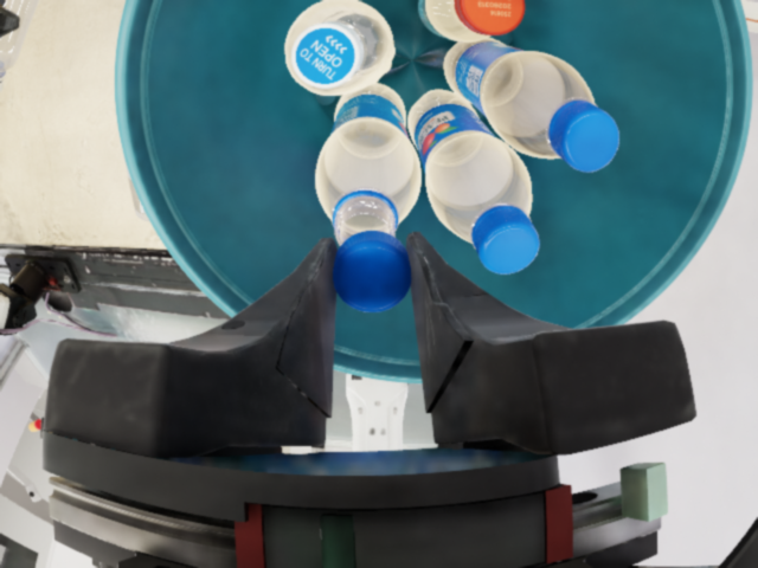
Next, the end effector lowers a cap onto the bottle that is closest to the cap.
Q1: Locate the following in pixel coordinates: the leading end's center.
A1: (372, 266)
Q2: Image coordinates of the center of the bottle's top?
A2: (364, 236)
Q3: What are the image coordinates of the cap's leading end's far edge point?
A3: (371, 299)
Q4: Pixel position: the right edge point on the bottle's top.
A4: (393, 237)
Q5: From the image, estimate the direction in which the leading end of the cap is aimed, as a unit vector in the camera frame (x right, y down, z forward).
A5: [-0.02, -0.46, 0.89]
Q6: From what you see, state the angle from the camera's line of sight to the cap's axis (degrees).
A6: 24.3
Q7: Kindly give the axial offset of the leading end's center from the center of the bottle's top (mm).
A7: 18.0
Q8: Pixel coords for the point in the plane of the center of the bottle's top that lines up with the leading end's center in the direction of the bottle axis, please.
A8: (372, 241)
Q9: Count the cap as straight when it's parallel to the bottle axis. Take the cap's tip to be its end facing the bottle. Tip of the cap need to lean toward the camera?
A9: Yes
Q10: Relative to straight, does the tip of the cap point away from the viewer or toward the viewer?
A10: away
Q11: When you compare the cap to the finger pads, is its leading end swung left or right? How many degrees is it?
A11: 1.0 degrees left
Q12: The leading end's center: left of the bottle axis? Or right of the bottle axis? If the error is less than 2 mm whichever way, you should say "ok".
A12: Right
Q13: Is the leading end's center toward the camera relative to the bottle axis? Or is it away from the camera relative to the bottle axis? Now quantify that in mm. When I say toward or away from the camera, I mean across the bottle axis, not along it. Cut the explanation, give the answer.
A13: 2.4 mm away
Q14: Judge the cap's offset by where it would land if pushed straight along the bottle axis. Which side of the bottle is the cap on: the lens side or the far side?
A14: the far side
